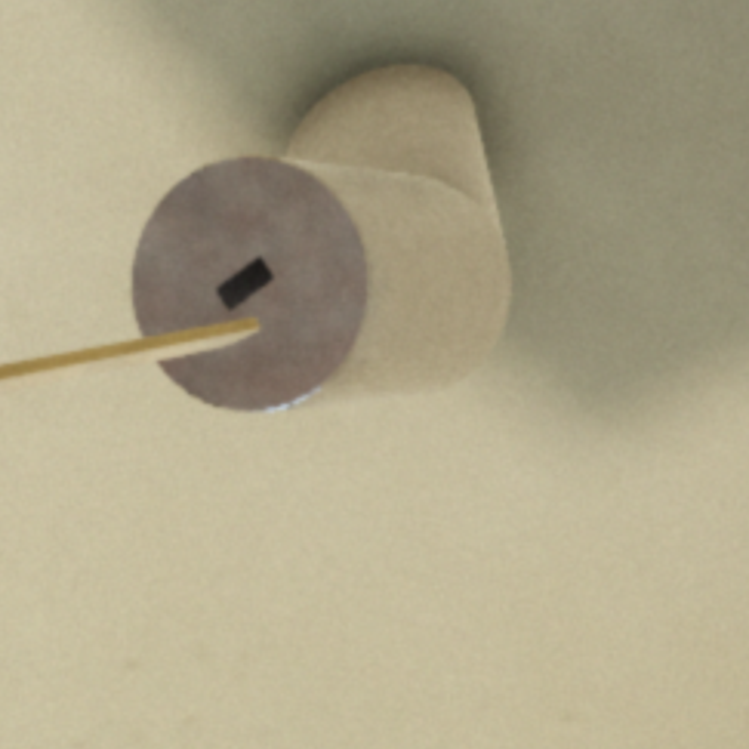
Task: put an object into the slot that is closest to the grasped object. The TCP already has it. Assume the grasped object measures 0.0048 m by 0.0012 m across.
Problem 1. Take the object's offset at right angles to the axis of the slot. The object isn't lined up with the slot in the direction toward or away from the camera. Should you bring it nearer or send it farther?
Farther
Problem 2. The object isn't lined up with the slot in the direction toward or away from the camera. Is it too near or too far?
Too near
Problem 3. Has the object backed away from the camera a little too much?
No
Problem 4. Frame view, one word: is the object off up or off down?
down
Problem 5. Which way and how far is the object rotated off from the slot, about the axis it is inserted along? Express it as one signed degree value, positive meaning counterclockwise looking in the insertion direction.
-8°
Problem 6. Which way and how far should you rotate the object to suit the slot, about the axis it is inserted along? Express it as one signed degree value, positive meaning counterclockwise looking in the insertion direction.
+8°
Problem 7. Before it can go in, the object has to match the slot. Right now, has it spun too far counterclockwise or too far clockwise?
clockwise
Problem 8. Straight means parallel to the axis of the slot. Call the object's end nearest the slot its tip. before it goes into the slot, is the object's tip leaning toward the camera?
no
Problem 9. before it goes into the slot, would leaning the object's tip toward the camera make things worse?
no
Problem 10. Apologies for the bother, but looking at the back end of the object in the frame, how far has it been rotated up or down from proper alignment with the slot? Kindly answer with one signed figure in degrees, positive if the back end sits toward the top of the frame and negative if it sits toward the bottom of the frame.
-4°
